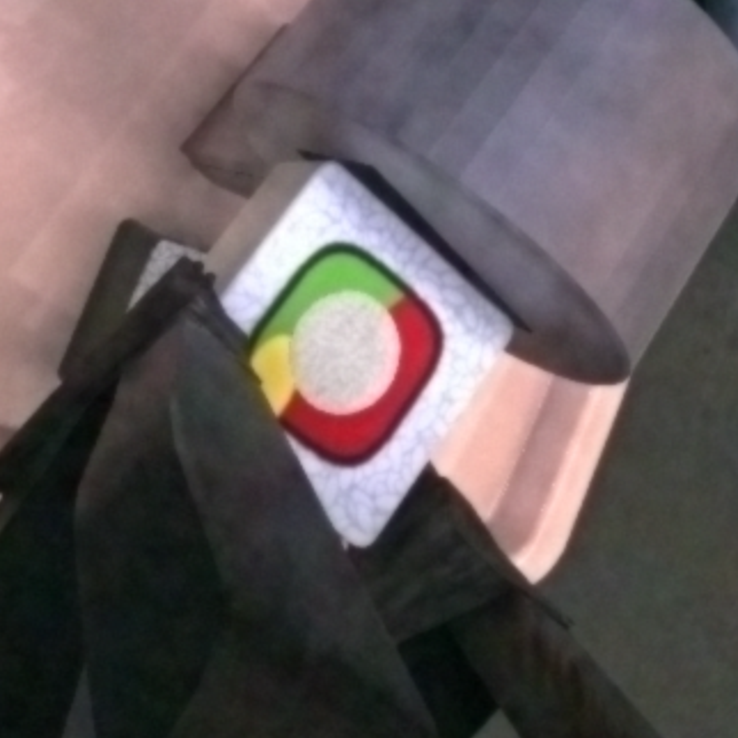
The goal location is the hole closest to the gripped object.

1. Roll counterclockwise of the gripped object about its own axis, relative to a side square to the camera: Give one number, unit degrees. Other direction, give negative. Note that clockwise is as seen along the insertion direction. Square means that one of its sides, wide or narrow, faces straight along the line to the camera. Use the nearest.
-21
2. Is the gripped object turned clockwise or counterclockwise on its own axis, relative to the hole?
Counterclockwise
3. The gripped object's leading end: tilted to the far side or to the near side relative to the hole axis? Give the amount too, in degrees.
Near side, 1°
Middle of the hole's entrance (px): (412, 239)
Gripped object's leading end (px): (396, 236)
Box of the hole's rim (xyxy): [294, 148, 536, 334]
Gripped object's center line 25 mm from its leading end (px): (293, 377)
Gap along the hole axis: 1.1 mm
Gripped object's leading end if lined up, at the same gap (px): (408, 245)
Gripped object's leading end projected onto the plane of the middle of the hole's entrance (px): (400, 230)
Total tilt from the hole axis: 1°
